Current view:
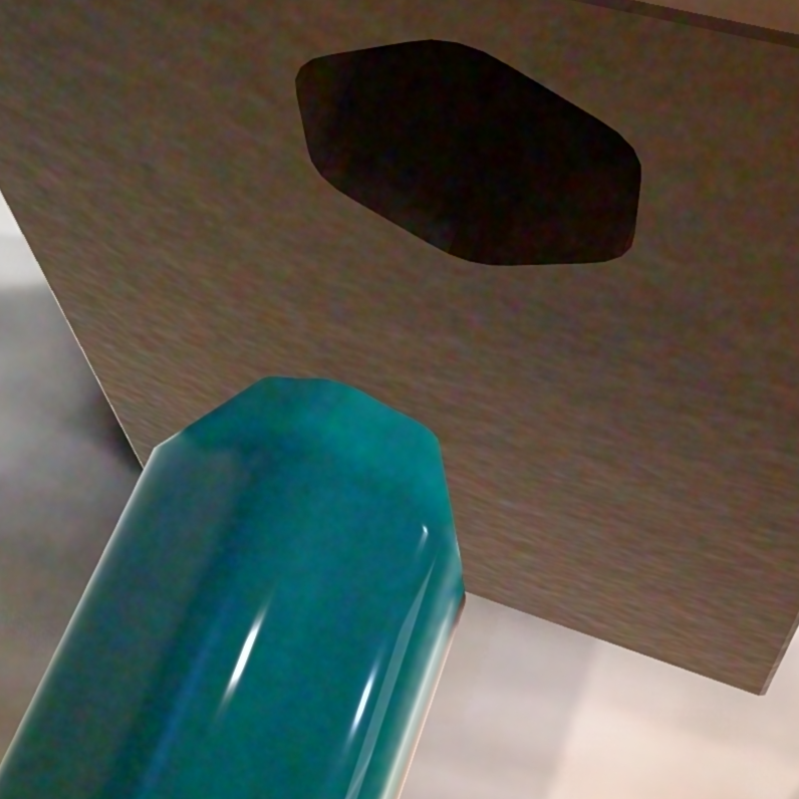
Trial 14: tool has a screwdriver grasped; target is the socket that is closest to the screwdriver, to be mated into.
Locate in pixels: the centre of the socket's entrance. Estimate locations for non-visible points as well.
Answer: (463, 163)
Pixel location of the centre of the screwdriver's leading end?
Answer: (356, 411)
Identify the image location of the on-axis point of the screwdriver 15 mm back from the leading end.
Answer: (264, 637)
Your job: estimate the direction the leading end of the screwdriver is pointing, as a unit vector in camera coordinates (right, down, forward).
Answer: [0.39, -0.83, 0.41]
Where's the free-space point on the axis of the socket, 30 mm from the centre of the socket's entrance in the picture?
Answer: (293, 563)
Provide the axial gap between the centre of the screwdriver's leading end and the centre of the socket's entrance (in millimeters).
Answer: 19.6
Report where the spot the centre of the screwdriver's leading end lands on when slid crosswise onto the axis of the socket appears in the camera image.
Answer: (357, 412)
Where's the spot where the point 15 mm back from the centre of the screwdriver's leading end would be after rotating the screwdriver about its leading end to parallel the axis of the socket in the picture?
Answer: (261, 635)
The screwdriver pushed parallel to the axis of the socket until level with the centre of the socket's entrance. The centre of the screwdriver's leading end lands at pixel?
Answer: (462, 162)
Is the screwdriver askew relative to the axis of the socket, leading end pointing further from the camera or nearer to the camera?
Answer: nearer
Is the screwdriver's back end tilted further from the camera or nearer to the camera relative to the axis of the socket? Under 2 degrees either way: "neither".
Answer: neither
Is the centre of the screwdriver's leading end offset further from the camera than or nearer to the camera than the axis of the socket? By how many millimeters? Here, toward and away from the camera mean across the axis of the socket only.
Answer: 0.0 mm
